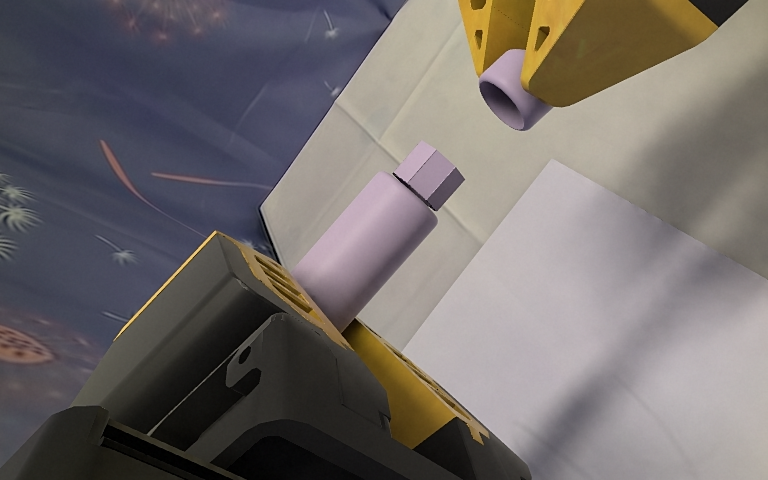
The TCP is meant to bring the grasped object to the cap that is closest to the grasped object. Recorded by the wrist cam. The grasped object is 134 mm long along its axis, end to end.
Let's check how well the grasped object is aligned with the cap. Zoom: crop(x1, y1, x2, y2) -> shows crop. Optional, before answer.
crop(190, 0, 620, 430)
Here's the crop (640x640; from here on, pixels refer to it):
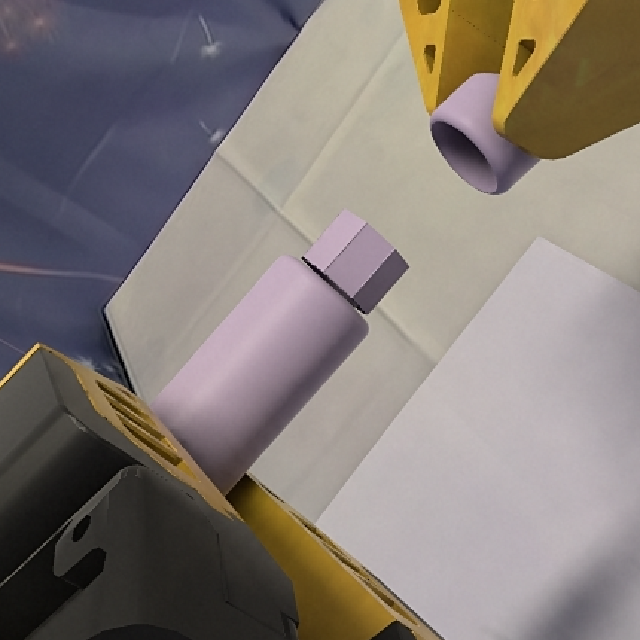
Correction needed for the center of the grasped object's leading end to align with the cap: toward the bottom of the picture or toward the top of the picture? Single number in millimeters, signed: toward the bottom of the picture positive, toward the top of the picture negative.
0.0
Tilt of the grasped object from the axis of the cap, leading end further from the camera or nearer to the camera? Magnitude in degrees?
1.2° nearer
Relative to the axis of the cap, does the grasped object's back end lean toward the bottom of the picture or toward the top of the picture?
Down
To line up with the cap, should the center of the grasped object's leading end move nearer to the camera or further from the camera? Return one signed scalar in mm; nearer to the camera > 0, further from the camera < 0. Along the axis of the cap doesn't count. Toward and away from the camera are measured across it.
-12.2
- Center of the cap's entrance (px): (463, 157)
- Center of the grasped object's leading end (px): (374, 239)
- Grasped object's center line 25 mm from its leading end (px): (284, 342)
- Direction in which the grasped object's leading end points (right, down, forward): [0.66, -0.75, -0.04]
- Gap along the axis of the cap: 26.2 mm
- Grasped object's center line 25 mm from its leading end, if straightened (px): (274, 332)
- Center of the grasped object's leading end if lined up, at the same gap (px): (366, 247)
